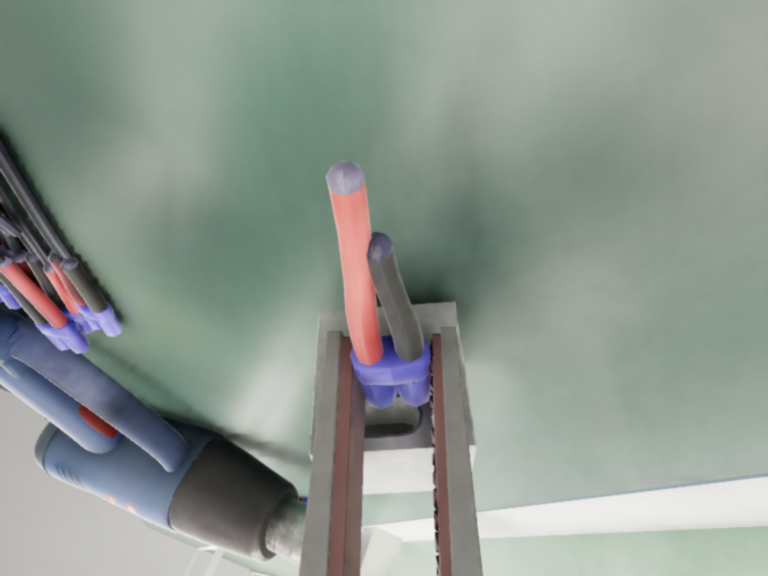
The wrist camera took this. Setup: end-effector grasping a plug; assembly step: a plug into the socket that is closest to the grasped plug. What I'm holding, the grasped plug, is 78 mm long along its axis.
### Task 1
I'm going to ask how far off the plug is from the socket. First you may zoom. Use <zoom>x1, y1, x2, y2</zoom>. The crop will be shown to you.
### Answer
<zoom>240, 230, 550, 540</zoom>
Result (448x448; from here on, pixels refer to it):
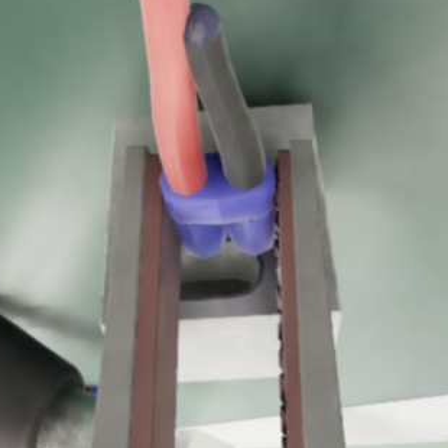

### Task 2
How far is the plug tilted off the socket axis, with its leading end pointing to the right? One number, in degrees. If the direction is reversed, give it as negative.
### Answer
+2

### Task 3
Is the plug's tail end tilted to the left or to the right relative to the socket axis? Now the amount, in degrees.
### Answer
left, 2 degrees

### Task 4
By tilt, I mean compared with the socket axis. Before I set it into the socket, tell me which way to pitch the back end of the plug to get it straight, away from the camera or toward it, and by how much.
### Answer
Away from the camera by 3°

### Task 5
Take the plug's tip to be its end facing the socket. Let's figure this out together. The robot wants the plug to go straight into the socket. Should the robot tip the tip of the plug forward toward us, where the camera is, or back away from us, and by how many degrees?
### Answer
Forward toward us, 3 degrees.

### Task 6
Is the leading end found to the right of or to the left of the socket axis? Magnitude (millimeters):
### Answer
right, 5.2 mm

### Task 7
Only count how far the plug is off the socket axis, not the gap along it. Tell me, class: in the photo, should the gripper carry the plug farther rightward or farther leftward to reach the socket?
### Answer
It should carry it farther leftward.

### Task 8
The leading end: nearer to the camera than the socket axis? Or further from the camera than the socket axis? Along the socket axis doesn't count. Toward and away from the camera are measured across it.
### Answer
further

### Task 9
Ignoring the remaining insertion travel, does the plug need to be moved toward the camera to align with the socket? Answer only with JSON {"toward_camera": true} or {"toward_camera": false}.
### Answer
{"toward_camera": true}

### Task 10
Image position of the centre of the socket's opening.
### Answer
[205, 269]

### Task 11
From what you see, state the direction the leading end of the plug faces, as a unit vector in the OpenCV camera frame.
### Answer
[0.10, 0.57, 0.81]

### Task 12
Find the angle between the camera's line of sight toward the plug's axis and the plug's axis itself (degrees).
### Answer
23 degrees

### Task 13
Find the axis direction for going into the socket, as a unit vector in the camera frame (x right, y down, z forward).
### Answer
[0.08, 0.61, 0.79]

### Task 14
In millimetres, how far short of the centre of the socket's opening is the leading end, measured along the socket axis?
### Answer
1.3 mm

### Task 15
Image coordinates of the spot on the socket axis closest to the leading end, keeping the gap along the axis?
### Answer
[204, 266]

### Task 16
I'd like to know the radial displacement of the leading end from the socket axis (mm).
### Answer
7.1 mm
